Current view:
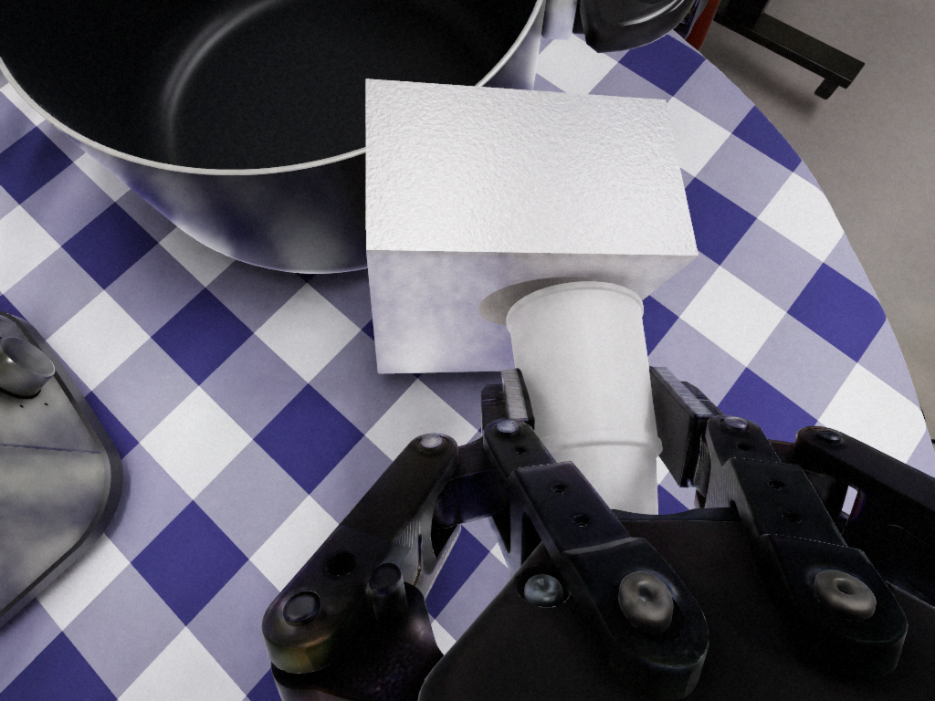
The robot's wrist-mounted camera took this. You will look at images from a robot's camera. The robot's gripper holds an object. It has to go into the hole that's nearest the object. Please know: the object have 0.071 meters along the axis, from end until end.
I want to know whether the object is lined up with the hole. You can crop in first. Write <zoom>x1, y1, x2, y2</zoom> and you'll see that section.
<zoom>490, 210, 830, 550</zoom>
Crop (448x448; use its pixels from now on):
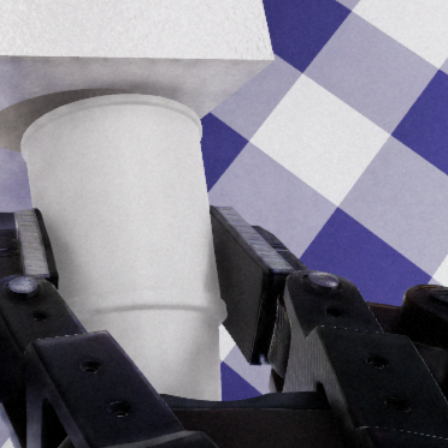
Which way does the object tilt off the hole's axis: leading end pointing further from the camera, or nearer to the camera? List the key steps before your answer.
If it were straight, the object would be seen about 71° from end-on
It's seen about 62° from end-on
Its back end leans 71 - 62 = 9° nearer to the camera, so its leading end points further from the camera
So: further
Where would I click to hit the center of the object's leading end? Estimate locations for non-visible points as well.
(109, 139)
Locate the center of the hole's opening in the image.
(74, 125)
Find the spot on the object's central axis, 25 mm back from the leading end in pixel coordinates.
(120, 228)
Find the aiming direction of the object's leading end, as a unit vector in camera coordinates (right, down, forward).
[-0.02, -0.91, 0.42]
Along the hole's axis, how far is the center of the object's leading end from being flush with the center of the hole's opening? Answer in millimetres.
5.2 mm
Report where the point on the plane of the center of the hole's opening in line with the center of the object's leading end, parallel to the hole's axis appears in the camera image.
(106, 120)
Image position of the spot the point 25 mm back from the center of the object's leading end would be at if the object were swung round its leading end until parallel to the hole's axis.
(121, 232)
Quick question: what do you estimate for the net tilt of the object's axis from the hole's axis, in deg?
9
